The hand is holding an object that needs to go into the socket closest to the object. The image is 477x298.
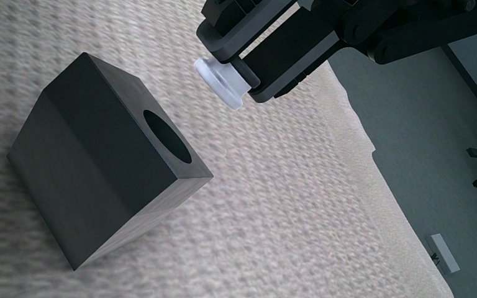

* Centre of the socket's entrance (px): [168, 136]
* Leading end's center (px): [214, 88]
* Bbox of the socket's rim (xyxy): [143, 109, 191, 163]
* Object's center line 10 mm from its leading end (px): [234, 69]
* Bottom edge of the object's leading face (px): [235, 111]
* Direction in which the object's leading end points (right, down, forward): [-0.75, 0.65, 0.14]
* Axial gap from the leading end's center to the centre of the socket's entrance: 24.4 mm
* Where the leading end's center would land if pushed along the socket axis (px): [164, 131]
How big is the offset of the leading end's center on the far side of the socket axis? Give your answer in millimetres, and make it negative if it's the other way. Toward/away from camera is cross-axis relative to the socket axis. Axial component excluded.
1.5
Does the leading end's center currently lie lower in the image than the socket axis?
No
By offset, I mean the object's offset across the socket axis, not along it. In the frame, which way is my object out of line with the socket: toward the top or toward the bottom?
top
